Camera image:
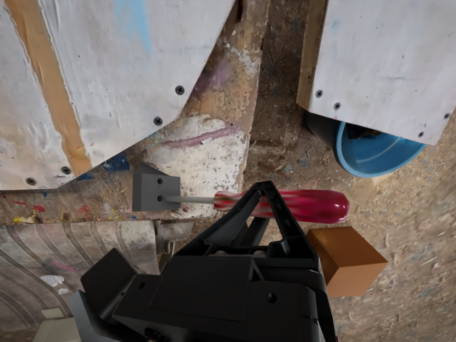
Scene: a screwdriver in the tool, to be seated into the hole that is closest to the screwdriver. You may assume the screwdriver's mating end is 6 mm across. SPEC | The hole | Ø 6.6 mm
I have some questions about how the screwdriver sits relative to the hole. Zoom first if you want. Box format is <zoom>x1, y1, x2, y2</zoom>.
<zoom>130, 140, 230, 240</zoom>
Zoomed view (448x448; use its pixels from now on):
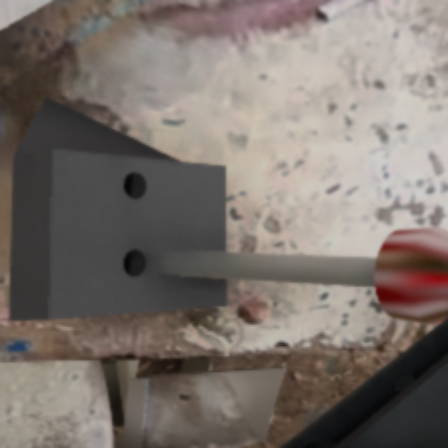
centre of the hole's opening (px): (134, 263)
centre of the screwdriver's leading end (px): (152, 261)
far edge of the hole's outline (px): (146, 262)
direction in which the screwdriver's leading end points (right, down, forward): [-0.84, 0.04, 0.55]
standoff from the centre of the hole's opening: 1.5 mm
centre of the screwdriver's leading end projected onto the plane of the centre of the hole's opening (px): (148, 261)
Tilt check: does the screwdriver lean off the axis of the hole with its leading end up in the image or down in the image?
up
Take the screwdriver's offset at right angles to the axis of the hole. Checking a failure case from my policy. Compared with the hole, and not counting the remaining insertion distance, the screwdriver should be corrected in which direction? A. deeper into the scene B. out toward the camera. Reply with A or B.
B
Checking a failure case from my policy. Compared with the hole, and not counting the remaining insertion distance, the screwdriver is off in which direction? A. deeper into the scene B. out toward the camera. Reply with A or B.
A
